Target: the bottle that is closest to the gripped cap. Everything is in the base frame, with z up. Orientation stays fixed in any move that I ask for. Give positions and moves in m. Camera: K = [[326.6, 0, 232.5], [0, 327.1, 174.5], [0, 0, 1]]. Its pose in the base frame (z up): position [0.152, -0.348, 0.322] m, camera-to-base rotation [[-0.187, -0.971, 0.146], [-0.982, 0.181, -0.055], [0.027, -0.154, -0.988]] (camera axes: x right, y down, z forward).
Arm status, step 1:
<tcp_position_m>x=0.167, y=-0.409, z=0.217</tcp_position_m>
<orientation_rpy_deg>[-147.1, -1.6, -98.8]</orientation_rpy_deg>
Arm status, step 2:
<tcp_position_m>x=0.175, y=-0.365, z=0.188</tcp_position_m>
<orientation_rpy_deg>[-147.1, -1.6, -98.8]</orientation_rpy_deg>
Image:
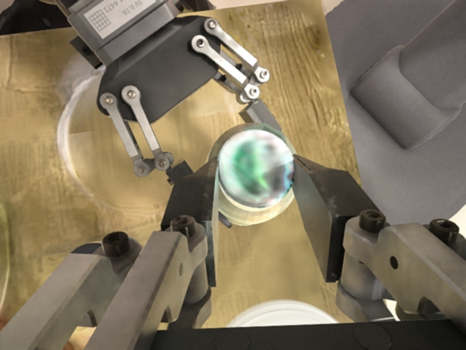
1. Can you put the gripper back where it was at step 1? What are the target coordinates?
x=0.167, y=-0.409, z=0.217

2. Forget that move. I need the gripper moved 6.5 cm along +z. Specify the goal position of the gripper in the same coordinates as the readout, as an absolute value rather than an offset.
x=0.175, y=-0.365, z=0.253

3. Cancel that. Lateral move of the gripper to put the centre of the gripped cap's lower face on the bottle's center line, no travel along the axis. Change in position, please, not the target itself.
x=0.011, y=-0.006, z=0.000
